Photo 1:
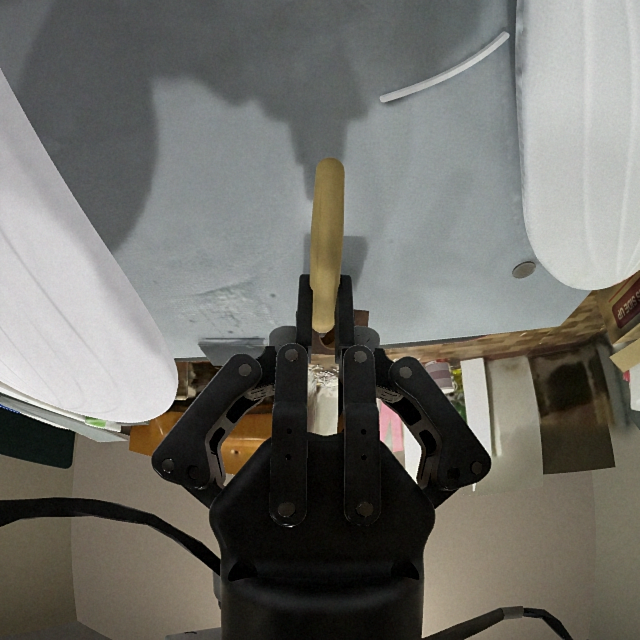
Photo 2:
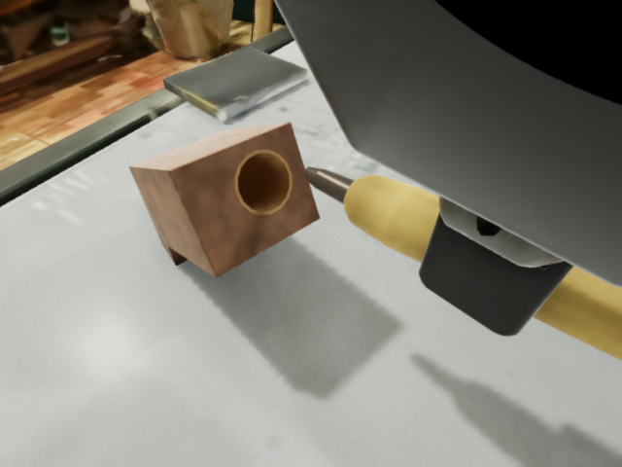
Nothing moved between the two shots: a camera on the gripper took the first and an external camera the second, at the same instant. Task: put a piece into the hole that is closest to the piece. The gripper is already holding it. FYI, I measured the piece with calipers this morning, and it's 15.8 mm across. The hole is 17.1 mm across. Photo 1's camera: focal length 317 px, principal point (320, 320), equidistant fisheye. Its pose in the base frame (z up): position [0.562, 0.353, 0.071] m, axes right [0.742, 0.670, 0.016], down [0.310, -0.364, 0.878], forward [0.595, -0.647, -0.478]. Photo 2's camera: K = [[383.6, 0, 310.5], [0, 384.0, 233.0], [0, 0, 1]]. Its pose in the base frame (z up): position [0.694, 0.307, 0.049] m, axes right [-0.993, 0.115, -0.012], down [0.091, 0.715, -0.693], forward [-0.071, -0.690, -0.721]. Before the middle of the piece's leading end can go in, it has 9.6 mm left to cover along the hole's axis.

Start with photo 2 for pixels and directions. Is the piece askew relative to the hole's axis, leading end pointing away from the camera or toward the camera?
toward
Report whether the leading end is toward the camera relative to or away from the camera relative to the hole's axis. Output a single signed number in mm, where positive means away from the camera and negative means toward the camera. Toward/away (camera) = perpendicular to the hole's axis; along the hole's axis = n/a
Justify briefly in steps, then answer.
Leading end at (306, 172), hole at (264, 182)
Gap along the axis ≈ 9.6 mm
Pushed straight in, it lands at (288, 171)
Its miss has a component of 23.0 px away from the camera
Scale that way ≈ 2.91 px/mm
Offset = 23.0 / 2.91 = 7.9 mm
Final answer: 7.9
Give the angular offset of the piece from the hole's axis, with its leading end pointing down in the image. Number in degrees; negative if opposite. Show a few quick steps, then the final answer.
Leading end at (306, 172)
50 mm back along its center line: (477, 252)
If it were straight, that would be at (467, 182)
The difference has a component of 73.0 px down in the image
At about 5.1 px/mm, that's 73.0 / 5.1 = 14.3 mm
Its tail end leans asin(14.3 / 50) = 17° that way, so its leading end points up in the image
Final answer: -17
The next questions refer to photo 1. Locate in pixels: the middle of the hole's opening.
(332, 335)
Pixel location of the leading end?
(321, 335)
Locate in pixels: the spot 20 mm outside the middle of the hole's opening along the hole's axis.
(338, 336)
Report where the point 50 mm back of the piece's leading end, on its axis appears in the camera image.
(323, 297)
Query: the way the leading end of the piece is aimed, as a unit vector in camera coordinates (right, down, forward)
[-0.01, 0.42, 0.91]
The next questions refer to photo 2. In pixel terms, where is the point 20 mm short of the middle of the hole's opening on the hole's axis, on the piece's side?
(303, 187)
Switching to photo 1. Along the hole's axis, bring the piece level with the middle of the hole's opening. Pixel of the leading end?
(319, 334)
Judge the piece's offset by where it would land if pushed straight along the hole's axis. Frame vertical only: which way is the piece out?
Toward the top
